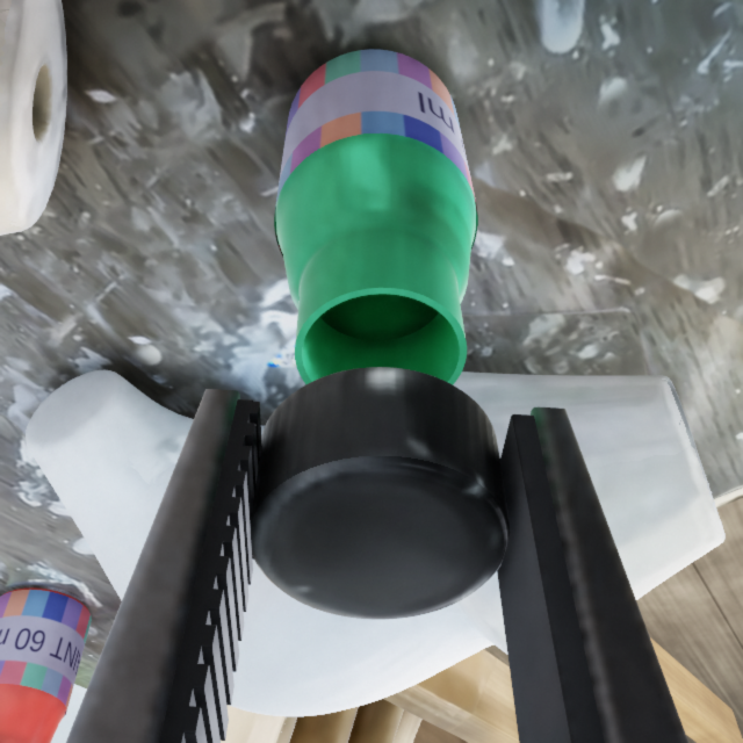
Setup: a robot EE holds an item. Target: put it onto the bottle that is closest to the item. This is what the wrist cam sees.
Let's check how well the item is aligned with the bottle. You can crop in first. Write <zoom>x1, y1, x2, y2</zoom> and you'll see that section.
<zoom>190, 190, 630, 630</zoom>
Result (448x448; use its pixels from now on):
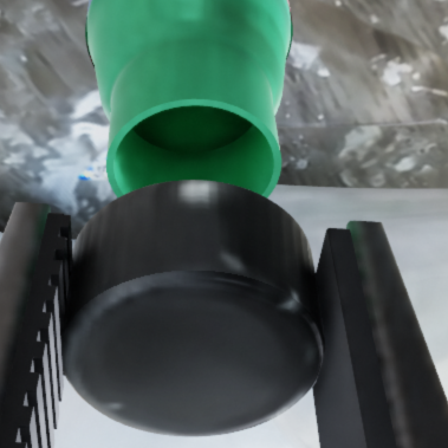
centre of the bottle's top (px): [193, 169]
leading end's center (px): [191, 270]
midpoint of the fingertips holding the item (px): [194, 272]
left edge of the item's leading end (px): [71, 273]
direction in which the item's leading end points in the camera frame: [0.00, -0.65, 0.76]
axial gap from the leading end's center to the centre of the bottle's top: 17.2 mm
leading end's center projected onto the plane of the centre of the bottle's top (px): [189, 189]

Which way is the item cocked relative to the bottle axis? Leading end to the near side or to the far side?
far side

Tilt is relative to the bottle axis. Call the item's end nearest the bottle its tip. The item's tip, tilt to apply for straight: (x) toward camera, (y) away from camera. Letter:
x

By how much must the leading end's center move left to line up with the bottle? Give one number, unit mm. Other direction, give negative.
-0.9

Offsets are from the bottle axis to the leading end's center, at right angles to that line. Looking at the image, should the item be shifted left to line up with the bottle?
No

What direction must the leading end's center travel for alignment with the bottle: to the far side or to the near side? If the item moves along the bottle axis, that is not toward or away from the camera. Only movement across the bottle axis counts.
near side

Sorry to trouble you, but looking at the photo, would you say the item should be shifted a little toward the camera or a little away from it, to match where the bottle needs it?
toward
